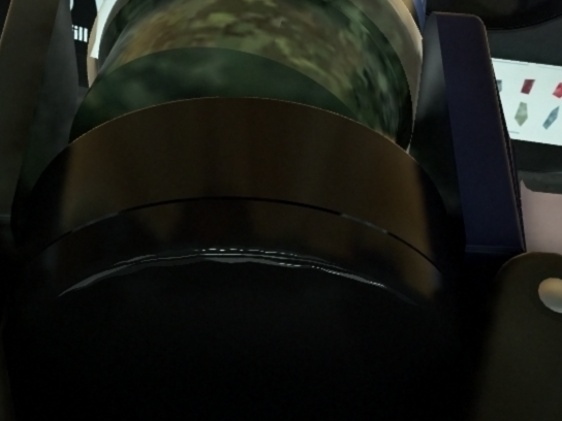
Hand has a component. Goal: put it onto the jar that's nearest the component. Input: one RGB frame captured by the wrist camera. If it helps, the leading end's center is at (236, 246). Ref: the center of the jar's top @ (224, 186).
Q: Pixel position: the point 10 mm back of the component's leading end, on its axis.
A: (234, 317)
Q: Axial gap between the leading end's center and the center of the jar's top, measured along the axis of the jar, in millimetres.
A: 10 mm
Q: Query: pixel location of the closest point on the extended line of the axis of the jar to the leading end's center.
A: (206, 238)
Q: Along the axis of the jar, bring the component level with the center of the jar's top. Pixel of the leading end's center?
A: (251, 193)
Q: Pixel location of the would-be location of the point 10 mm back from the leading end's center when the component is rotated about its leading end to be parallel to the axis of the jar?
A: (217, 308)
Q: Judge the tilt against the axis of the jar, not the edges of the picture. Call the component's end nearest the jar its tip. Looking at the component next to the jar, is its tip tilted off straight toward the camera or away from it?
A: Its tip is tilted off toward the camera.
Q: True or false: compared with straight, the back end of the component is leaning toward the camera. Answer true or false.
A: false
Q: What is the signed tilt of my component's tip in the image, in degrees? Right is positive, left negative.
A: -12°
